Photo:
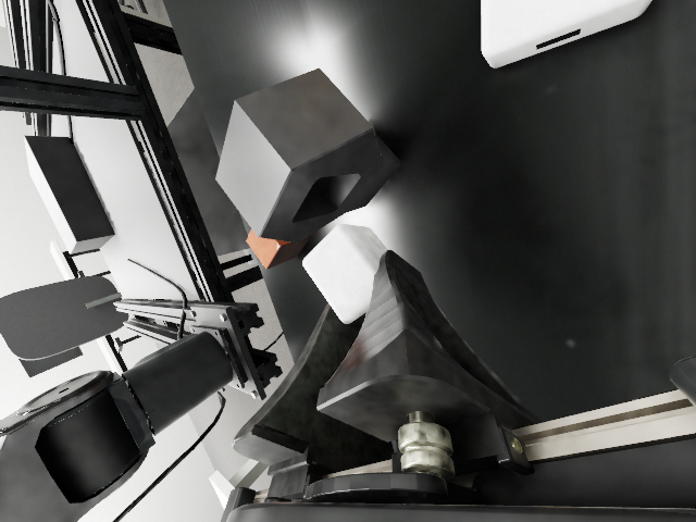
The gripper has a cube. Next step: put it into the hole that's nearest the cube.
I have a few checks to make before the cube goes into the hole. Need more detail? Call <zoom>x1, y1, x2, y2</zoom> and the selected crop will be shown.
<zoom>180, 100, 400, 320</zoom>
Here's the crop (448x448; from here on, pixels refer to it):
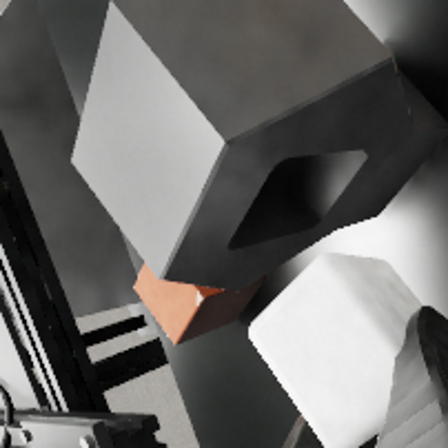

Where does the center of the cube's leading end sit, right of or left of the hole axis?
left

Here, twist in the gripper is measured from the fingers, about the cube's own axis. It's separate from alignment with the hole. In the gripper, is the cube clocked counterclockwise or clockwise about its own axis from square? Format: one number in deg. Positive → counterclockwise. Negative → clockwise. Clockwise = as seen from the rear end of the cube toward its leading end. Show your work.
Across its leading end, its midline runs from [281, 324] to [356, 251]
Square in the fingers, that would run from [286, 323] to [352, 251]
So it's rolled about 9° clockwise
So: -9

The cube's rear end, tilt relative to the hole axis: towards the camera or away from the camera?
towards

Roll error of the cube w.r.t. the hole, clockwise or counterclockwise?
clockwise
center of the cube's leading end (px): [317, 289]
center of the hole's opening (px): [300, 199]
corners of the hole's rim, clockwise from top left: [278, 158], [374, 148], [316, 227], [223, 252]
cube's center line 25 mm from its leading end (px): [381, 374]
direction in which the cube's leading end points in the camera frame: [-0.58, -0.78, 0.22]
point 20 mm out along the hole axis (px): [351, 261]
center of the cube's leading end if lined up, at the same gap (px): [351, 261]
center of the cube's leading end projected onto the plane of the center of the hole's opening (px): [267, 225]
